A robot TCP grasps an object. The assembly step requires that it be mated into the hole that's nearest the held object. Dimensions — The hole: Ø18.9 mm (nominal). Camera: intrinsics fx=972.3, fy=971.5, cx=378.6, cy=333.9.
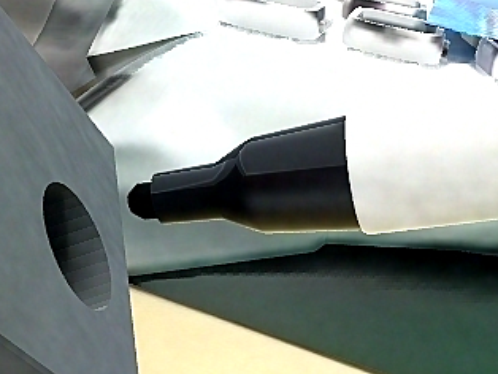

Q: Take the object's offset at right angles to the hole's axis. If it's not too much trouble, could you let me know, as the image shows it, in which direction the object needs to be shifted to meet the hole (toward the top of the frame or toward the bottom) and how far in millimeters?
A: Toward the bottom of the frame, 3.5 mm
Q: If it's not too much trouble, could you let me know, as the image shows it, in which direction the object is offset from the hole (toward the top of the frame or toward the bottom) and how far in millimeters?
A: Toward the top of the frame, 3.5 mm
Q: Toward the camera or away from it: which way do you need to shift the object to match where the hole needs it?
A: Toward
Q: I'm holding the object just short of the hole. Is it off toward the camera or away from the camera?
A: It's off away from the camera.
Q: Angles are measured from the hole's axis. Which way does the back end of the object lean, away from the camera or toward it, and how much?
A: Toward the camera, 3.2 degrees.
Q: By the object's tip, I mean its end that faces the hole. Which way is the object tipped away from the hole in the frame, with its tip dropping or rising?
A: rising
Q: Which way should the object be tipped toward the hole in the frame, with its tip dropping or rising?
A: dropping
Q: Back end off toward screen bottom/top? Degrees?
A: Toward screen bottom, 10.4°
